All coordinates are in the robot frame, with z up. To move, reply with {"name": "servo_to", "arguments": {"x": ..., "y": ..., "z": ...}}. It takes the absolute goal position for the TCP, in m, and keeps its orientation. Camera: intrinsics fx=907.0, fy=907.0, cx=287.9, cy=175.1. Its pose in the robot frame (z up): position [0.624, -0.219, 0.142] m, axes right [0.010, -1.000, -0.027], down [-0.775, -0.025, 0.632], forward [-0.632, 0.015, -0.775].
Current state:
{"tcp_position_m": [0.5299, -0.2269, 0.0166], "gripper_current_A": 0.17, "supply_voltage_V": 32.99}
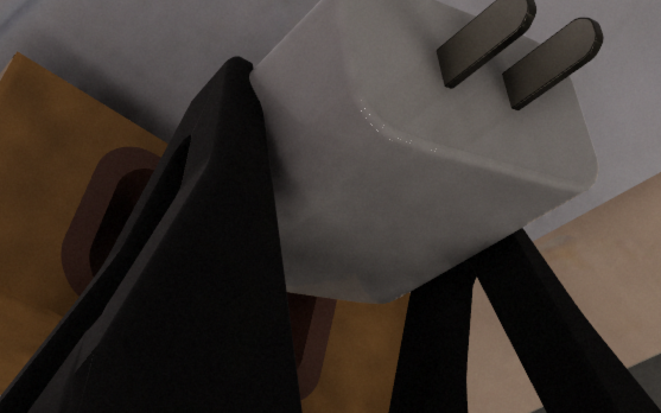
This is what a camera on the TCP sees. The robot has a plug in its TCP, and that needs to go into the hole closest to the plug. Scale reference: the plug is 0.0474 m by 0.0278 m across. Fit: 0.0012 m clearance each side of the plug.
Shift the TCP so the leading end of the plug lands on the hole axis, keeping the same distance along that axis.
{"name": "servo_to", "arguments": {"x": 0.5296, "y": -0.2271, "z": 0.0170}}
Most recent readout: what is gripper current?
0.17 A
